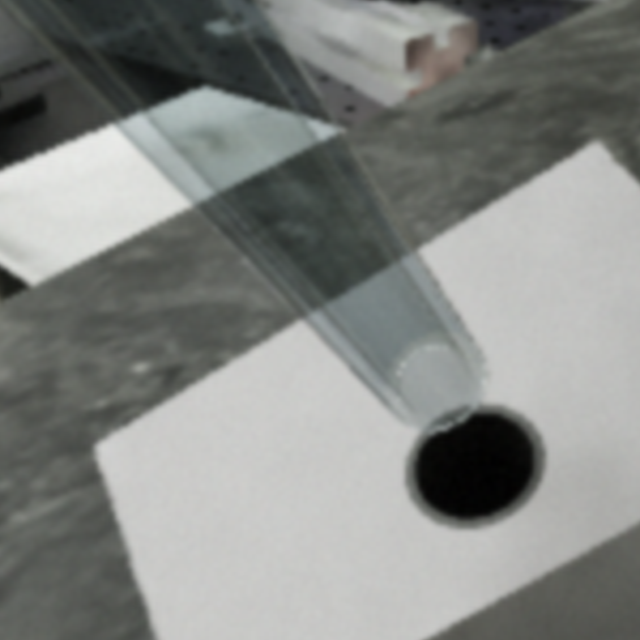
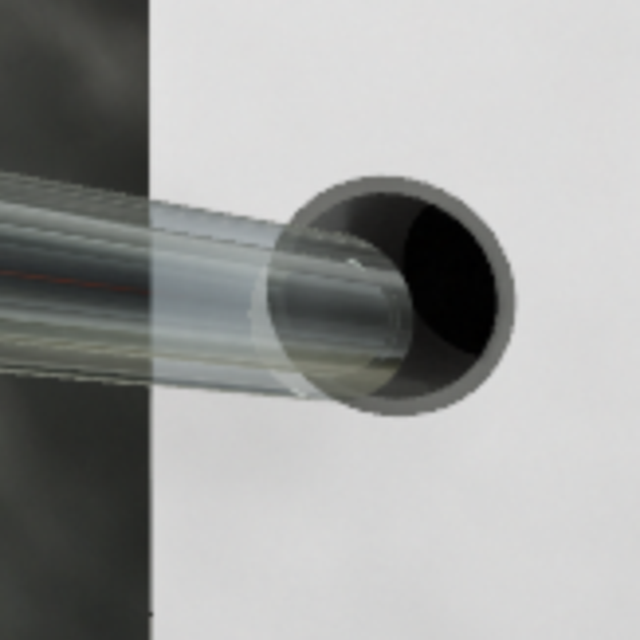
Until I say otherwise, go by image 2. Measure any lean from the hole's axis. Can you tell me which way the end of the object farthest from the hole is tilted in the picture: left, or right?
Left

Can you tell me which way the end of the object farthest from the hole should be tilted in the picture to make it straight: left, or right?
Right

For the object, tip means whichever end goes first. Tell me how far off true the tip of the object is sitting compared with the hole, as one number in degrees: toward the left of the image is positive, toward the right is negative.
-10°

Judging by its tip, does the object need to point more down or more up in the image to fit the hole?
up
